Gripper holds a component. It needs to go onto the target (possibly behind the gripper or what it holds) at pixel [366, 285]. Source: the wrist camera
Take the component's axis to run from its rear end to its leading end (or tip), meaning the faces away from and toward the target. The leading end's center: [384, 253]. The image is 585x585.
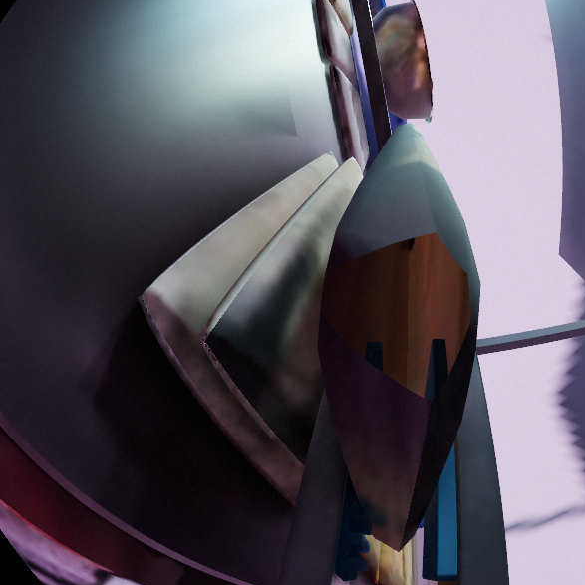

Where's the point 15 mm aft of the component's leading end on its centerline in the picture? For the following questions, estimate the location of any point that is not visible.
[426, 254]
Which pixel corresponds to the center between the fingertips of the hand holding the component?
[405, 367]
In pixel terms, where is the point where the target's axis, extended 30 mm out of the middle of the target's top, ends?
[436, 276]
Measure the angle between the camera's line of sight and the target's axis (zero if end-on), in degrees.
81 degrees
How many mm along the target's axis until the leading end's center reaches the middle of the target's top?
11.2 mm
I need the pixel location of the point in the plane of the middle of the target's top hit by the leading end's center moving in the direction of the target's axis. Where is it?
[354, 257]
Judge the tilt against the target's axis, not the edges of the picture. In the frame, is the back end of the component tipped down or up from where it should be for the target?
down
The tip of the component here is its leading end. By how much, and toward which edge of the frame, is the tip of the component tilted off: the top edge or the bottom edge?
9° toward the top edge
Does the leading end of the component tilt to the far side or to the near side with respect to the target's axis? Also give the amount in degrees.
near side, 1 degree
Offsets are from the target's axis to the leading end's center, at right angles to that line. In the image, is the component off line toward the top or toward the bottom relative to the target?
Toward the top
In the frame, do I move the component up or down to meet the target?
down
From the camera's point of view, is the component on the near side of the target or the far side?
The near side.
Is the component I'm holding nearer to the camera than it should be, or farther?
It's nearer than it should be.
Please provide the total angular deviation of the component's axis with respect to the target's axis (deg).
9 degrees
